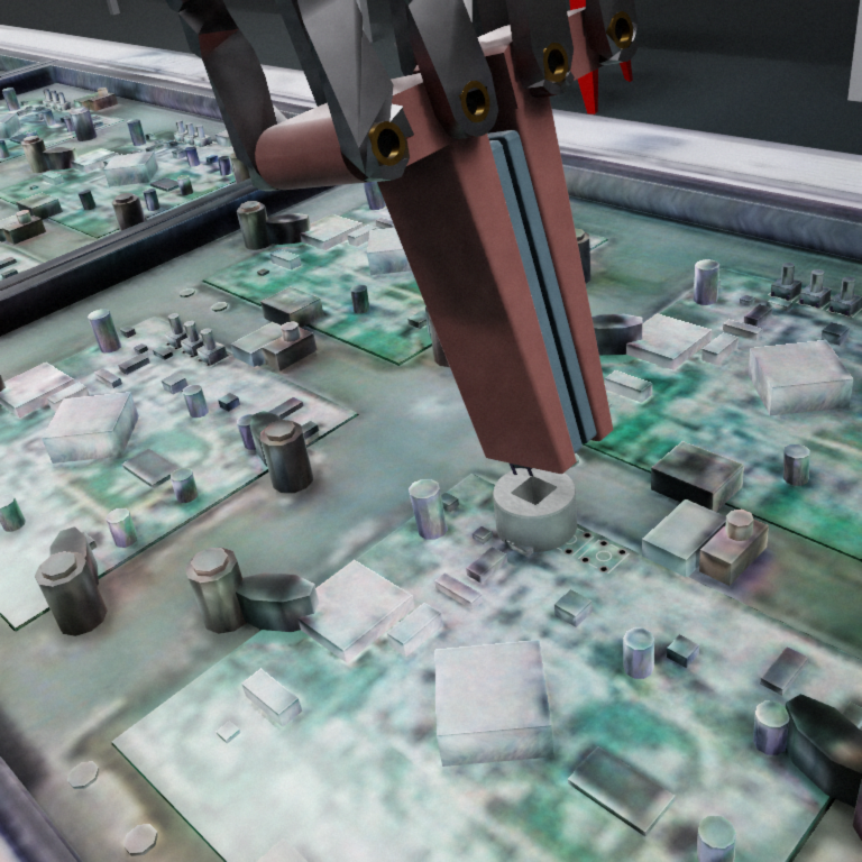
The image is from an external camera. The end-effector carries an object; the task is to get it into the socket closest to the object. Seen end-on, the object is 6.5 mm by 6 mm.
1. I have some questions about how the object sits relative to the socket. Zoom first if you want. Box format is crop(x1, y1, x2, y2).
crop(470, 430, 590, 550)
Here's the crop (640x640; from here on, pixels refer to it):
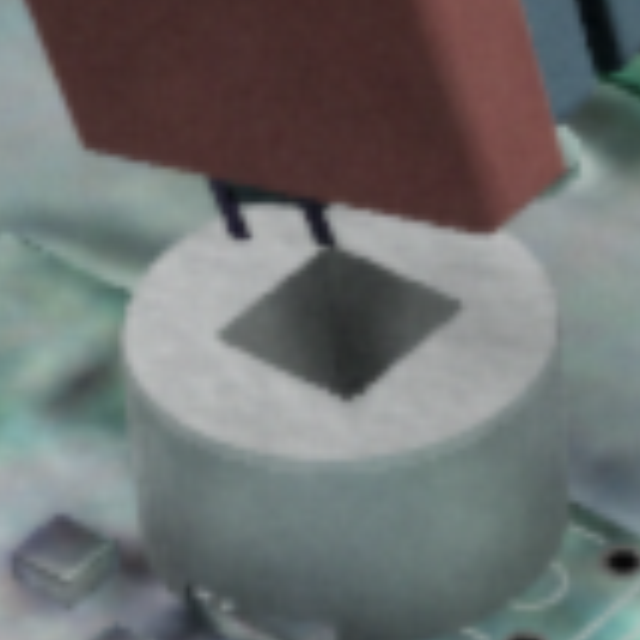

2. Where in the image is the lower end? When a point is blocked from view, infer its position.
[334, 199]

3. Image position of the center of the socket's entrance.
[339, 320]

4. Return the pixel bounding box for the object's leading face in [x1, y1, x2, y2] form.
[232, 153, 436, 247]

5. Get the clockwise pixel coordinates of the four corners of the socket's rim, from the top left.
[210, 337], [329, 242], [468, 304], [349, 402]

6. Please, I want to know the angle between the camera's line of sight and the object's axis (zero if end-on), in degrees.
66.5 degrees

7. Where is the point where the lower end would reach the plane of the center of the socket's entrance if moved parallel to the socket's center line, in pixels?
[342, 321]

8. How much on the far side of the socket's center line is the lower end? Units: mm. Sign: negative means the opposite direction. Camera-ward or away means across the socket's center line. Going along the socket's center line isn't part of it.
0

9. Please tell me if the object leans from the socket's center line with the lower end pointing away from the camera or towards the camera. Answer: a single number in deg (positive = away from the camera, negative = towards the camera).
-12.1

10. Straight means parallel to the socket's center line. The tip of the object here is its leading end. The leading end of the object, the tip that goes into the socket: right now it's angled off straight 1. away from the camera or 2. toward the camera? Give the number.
2

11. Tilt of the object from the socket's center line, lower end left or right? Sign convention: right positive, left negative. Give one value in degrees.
16.2

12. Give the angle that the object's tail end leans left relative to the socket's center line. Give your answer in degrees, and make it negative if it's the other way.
16.2

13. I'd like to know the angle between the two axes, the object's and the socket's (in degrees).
20.2 degrees
